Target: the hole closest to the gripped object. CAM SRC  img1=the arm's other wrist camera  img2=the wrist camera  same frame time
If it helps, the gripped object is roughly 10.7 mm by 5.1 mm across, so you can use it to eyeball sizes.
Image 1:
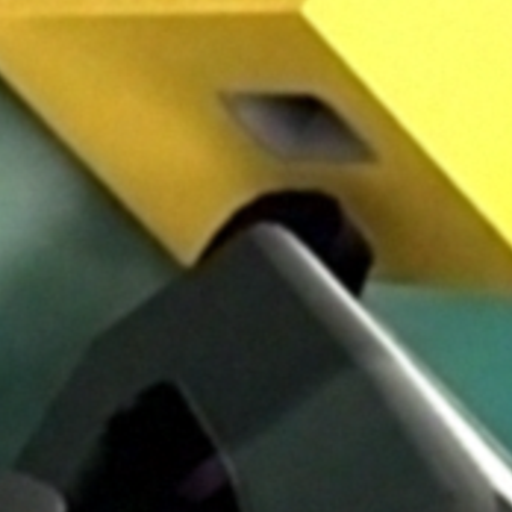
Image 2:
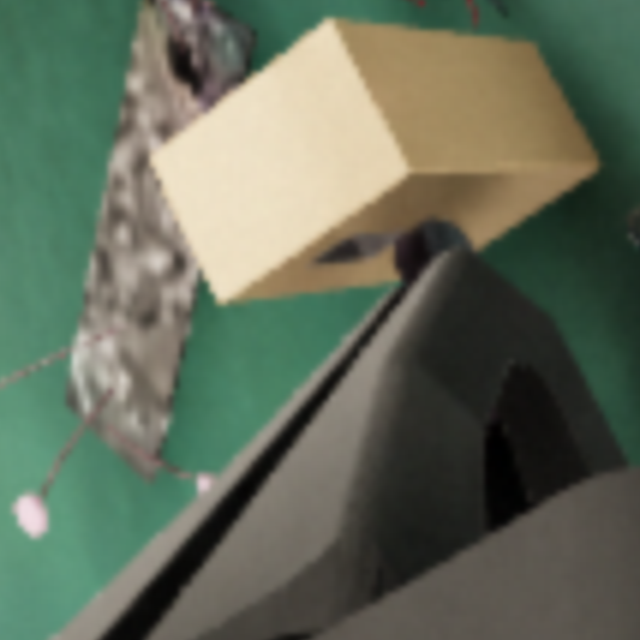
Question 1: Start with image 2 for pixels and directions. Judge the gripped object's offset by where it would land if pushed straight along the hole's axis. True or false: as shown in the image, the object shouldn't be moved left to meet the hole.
False
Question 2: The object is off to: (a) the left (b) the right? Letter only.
b
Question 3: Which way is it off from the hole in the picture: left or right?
Right
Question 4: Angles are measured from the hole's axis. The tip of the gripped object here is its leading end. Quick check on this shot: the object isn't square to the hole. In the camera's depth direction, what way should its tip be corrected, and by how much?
Toward the camera, 3.9°
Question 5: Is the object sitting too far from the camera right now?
No
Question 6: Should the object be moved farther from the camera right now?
Yes
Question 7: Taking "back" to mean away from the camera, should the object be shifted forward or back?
back
